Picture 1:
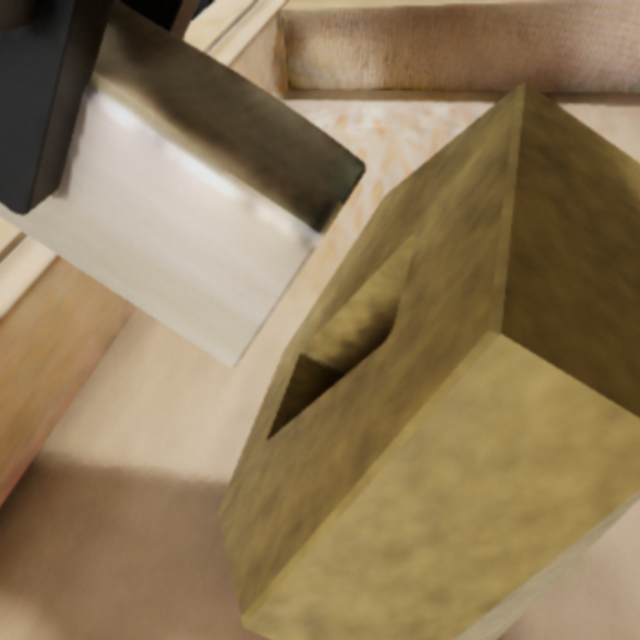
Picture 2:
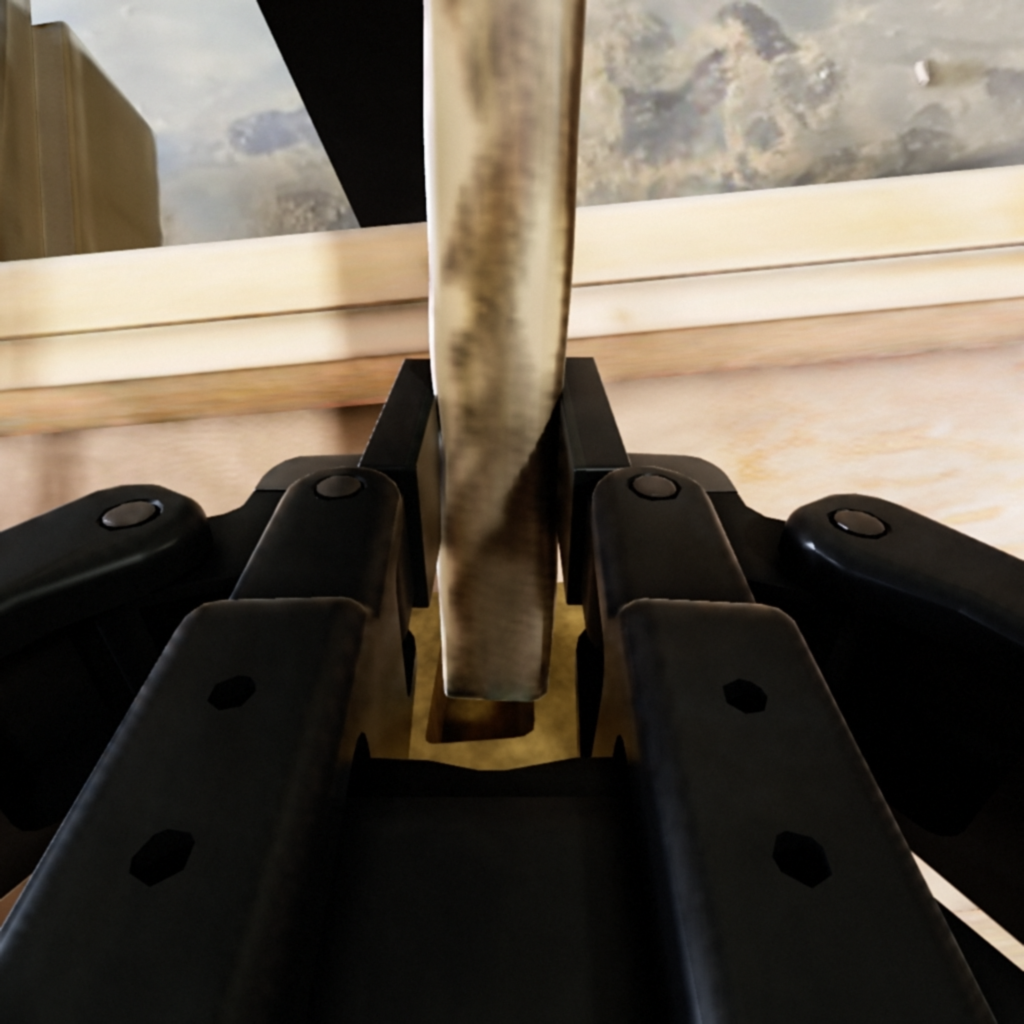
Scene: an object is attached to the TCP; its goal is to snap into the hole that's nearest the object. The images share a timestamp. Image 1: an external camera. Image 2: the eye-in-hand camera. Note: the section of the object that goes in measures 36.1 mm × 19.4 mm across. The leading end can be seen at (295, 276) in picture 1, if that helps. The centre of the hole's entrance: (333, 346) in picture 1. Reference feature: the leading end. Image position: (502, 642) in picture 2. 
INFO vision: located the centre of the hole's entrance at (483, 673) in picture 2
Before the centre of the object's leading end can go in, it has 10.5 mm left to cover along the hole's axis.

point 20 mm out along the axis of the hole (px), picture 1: (221, 282)
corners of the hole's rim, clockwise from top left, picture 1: (420, 224), (390, 338), (265, 442), (301, 350)
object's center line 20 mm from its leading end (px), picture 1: (185, 202)
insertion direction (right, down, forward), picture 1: [0.87, 0.47, 0.15]
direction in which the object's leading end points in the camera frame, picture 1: [0.84, 0.55, 0.07]
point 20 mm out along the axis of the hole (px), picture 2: (472, 594)
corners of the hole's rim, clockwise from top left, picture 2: (444, 625), (531, 619), (536, 736), (422, 744)
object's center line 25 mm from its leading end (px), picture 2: (504, 529)
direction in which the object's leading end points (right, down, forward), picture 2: [-0.02, 0.92, 0.38]
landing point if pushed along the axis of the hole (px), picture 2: (507, 683)
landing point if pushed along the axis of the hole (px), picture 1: (353, 310)

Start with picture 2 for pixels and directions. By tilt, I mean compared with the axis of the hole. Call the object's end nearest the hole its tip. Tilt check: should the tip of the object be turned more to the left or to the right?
right

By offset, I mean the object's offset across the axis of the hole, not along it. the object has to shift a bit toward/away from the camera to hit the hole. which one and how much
away, 4 mm

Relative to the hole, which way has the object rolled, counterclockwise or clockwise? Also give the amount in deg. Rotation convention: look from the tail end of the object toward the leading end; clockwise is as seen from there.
3 degrees clockwise

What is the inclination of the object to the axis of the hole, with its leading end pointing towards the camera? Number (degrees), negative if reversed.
1

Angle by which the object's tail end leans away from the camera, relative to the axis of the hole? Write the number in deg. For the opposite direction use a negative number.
1

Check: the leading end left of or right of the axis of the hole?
right

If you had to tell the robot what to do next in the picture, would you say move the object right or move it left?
I'd say move it left.
